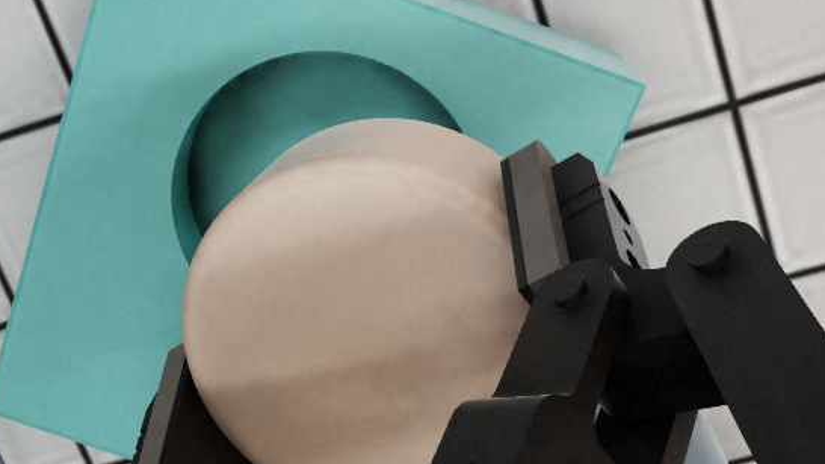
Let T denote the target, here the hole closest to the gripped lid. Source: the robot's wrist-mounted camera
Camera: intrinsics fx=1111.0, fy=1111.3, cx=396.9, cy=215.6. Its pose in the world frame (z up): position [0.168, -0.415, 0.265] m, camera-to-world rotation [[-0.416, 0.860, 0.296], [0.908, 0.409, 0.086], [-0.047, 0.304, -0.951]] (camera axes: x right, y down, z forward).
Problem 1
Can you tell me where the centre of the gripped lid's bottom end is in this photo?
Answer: (396, 287)

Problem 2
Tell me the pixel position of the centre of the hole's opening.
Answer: (325, 206)

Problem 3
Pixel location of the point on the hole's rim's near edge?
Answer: (360, 55)

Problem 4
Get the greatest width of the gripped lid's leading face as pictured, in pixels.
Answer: 350 px

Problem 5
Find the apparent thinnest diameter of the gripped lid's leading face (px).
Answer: 316 px

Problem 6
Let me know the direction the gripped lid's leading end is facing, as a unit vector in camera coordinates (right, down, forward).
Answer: [0.19, -0.32, 0.93]

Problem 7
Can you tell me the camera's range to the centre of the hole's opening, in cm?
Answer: 24.0 cm

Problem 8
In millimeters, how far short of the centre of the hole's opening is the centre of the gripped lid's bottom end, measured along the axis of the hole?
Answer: 39.2 mm

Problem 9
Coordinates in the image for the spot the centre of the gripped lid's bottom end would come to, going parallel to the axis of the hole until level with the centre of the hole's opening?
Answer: (405, 221)

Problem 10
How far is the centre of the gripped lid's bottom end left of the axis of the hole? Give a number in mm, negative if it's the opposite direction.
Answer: -17.4

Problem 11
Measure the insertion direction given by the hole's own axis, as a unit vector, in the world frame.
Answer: [0.00, 0.00, -1.00]

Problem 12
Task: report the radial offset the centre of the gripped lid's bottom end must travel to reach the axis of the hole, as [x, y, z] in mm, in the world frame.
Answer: [4.3, -16.9, 0.0]

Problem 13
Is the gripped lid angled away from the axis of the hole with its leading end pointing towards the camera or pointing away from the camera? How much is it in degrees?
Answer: Towards, 3.3°

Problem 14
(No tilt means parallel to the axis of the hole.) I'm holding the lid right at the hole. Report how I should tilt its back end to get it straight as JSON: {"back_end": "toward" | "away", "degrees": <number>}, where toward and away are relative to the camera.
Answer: {"back_end": "toward", "degrees": 3.3}

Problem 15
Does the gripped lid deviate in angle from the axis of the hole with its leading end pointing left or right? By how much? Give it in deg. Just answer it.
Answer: Right, 7.9°
